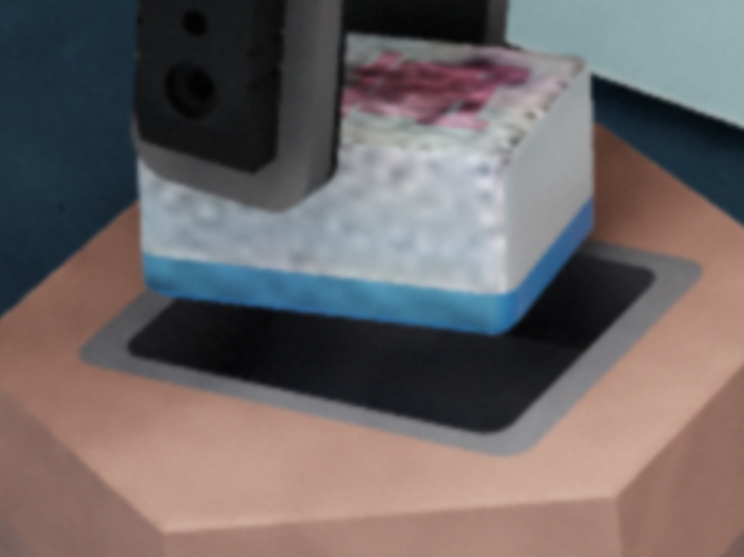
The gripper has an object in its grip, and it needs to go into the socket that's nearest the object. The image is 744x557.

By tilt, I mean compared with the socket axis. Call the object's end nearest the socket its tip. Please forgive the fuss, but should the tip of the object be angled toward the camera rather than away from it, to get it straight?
No

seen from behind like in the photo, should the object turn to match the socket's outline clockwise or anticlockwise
clockwise

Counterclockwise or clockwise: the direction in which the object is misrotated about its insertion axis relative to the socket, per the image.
counterclockwise

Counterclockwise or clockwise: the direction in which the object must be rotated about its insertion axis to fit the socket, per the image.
clockwise

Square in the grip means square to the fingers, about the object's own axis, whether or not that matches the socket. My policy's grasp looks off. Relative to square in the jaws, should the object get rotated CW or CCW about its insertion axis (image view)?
CW

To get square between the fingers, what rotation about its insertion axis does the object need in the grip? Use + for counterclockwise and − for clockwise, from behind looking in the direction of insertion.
-10°

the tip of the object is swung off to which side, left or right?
left

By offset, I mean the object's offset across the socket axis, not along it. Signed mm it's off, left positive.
1.7 mm

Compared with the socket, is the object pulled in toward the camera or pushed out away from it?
Pushed out

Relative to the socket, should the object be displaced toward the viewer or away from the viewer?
Toward the viewer
